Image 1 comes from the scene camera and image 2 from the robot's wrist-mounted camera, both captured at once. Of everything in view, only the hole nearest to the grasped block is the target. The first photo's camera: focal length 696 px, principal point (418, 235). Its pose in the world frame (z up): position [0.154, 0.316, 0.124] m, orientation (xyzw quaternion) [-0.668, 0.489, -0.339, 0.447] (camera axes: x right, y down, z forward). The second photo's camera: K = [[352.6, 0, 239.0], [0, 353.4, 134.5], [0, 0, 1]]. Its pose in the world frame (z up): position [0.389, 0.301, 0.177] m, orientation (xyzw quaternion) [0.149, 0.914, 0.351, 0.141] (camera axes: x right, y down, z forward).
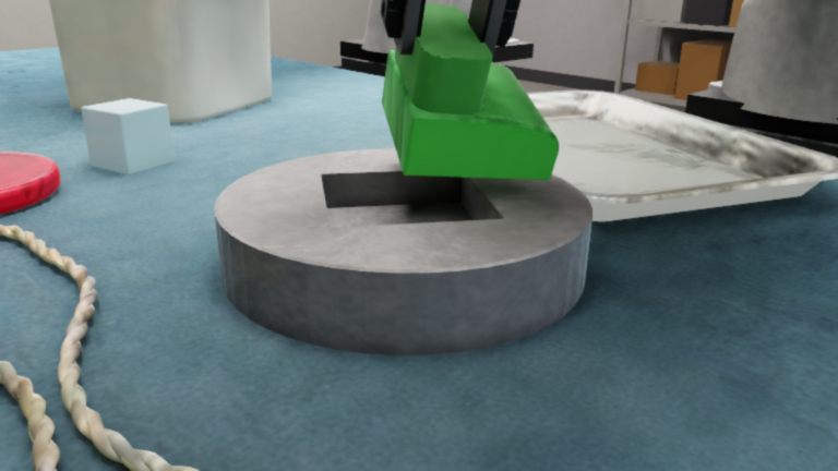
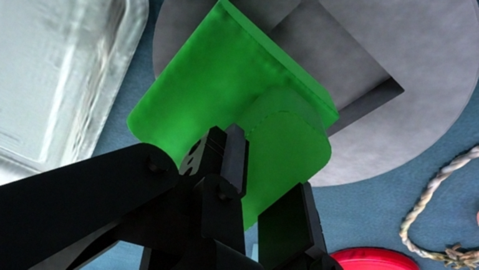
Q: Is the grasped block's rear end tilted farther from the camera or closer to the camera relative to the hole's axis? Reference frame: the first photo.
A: closer
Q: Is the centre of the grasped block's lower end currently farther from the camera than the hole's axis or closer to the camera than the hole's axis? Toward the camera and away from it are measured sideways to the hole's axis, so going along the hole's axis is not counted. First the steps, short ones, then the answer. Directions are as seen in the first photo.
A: The first photo: leading end at (460, 139), hole at (404, 194)
The second photo: leading end at (230, 98), hole at (303, 89)
Let g be the gap along the axis, d the offset away from the first photo's camera, and s the offset to the right in the first photo
s ≈ 23.7 mm
In the first photo it looks 24.5 mm out along the axis: 0.95 g + 0.32 d - 0.01 s = 24.5
In the second photo it looks -33.1 mm across the axis (right is positive): -0.84 d - 0.54 s = -33.1
Solving: g = 17.9 mm, d = 24.2 mm
Answer: farther
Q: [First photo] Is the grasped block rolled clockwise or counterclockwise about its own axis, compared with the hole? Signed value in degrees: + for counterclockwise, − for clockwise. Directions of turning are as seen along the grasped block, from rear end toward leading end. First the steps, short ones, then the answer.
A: Across its leading end, its midline runs from (391, 136) to (527, 143)
Matched to the hole, that would run from (390, 135) to (527, 143)
So it's rolled about 1° counterclockwise
Answer: 1
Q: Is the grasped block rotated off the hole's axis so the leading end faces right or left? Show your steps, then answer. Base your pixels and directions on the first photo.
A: Leading end at (460, 139)
30 mm back along its center line: (474, 76)
If it were straight, that would be at (463, 71)
The difference has a component of 10.1 px right
At about 2.36 px/mm, that's 10.1 / 2.36 = 4.3 mm
Its rear end leans asin(4.3 / 30) = 8° that way, so its leading end points left
Answer: left
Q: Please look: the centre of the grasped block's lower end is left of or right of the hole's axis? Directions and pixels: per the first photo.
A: right
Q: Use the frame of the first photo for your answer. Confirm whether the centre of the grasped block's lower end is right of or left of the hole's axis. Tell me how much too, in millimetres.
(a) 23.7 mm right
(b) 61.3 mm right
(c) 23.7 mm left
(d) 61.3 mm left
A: a
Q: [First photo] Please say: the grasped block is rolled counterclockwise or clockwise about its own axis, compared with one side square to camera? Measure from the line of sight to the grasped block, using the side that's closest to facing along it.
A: counterclockwise
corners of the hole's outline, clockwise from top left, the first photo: (320, 174), (462, 168), (504, 218), (330, 227)
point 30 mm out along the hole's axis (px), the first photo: (405, 124)
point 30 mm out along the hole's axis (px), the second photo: (301, 129)
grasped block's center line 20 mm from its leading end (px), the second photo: (227, 117)
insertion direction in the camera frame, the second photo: [0.15, -0.68, 0.71]
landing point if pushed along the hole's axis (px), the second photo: (236, 76)
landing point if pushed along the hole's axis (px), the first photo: (459, 178)
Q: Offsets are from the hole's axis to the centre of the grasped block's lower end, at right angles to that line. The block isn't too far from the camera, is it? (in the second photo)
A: No, it isn't.
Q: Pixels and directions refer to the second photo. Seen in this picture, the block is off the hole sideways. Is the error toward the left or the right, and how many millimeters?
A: Toward the left, 33.8 mm
